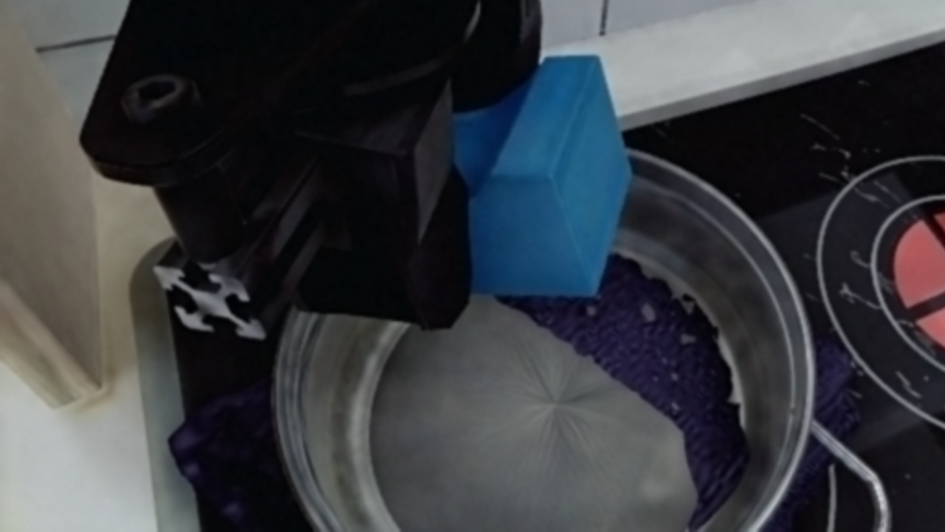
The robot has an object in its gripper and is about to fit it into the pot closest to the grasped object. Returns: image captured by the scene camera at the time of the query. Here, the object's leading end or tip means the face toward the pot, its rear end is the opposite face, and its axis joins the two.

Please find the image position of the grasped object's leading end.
[451, 230]

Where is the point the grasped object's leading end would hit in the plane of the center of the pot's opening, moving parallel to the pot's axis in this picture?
[455, 275]

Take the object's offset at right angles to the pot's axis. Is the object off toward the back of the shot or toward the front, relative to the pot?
Toward the back

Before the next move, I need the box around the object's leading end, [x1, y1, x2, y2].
[258, 173, 633, 298]

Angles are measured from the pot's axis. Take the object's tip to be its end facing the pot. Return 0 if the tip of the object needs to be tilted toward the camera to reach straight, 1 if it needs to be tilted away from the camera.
1

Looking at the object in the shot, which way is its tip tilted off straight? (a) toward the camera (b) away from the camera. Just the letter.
a

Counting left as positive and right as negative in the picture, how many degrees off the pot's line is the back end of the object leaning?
16°

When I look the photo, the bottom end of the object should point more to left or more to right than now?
left

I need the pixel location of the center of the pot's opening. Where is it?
[560, 338]
